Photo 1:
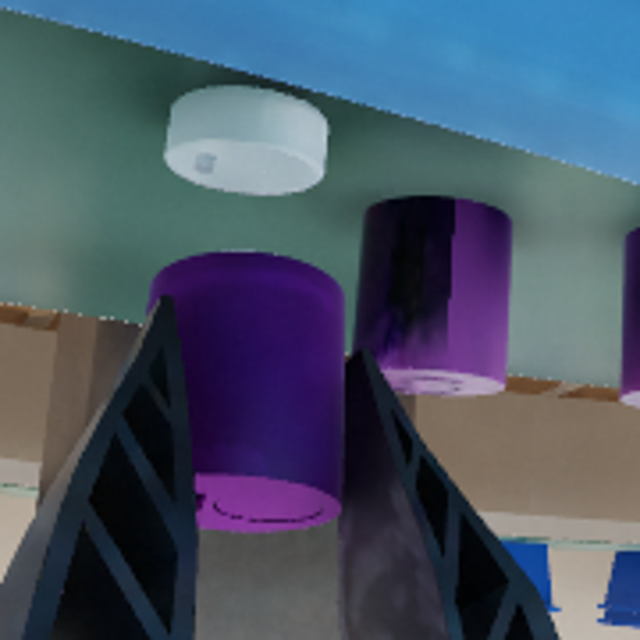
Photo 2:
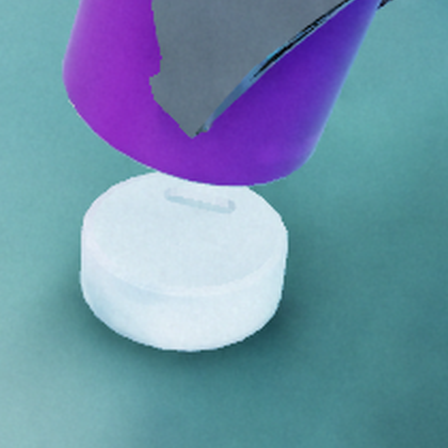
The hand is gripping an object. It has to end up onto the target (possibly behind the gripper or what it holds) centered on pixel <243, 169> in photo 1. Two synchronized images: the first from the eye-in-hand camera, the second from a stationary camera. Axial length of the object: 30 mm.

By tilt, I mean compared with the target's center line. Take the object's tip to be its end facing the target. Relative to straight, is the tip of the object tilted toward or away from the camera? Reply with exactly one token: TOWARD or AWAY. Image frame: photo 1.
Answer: AWAY
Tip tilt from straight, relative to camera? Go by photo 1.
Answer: 13° away from the camera.
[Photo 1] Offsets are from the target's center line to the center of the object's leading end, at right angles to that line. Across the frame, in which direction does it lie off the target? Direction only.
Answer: right
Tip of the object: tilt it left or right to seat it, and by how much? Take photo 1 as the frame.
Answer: Right by 2°
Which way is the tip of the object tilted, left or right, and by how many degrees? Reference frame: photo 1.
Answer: Left, 2 degrees
